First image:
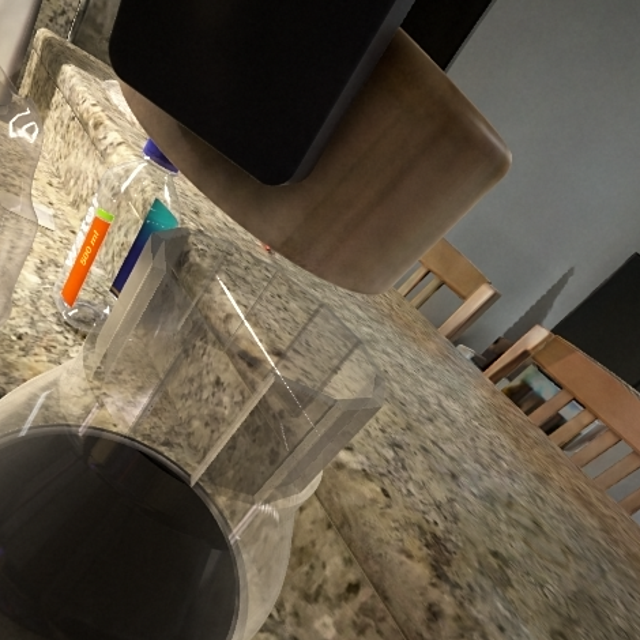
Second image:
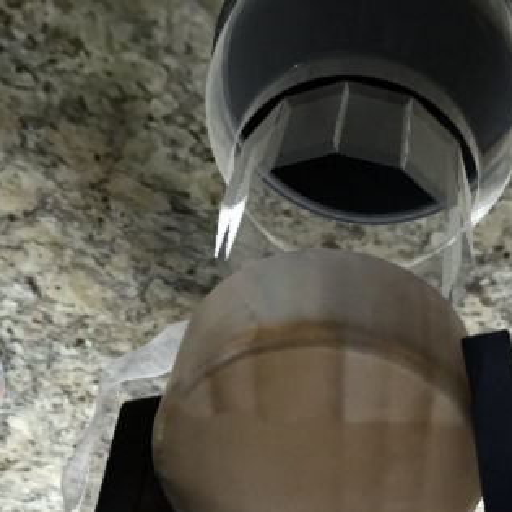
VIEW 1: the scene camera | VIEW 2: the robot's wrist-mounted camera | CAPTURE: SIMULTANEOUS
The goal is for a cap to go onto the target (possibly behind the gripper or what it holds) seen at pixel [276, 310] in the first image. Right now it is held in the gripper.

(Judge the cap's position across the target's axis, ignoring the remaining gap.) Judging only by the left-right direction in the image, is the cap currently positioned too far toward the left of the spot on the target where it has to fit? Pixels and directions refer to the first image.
Yes
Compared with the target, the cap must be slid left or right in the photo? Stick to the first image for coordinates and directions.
Right
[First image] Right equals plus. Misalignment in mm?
-12.0 mm
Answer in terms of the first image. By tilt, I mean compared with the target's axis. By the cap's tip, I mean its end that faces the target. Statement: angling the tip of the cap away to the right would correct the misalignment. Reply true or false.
true
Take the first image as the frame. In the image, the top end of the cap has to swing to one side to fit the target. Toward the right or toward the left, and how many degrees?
Toward the left, 5°
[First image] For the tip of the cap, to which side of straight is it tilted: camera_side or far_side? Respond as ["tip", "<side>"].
["tip", "far_side"]
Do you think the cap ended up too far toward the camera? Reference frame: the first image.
No
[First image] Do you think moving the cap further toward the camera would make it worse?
No
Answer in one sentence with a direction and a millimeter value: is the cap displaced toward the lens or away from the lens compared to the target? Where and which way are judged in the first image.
It is displaced 7.0 mm away from the lens.
